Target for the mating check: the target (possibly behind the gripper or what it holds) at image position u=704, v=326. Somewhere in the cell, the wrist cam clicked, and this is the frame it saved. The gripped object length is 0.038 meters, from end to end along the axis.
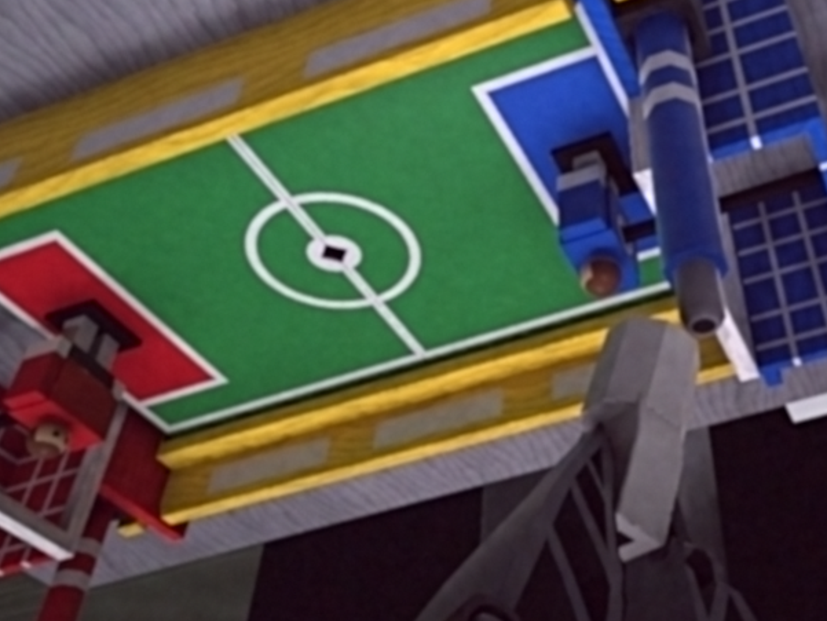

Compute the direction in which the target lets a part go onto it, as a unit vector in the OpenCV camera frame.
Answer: [-0.06, -0.67, 0.74]
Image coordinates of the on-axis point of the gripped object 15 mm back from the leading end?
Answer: (634, 418)
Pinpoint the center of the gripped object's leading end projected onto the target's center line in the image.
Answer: (707, 351)
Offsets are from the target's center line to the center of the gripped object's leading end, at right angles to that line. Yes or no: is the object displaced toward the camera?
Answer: Yes
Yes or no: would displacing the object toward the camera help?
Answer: No
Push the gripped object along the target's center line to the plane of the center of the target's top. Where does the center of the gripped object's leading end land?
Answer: (651, 321)
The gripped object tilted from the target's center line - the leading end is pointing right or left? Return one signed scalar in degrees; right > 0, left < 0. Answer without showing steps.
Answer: 16
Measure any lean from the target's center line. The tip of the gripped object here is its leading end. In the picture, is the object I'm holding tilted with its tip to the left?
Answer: No
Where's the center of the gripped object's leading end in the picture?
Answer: (653, 347)
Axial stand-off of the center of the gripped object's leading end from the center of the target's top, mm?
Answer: 6 mm
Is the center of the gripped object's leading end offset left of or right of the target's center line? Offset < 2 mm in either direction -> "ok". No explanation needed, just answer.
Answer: left
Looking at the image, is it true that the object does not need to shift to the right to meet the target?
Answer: No
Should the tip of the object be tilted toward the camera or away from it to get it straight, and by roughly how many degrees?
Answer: Toward the camera, 4°
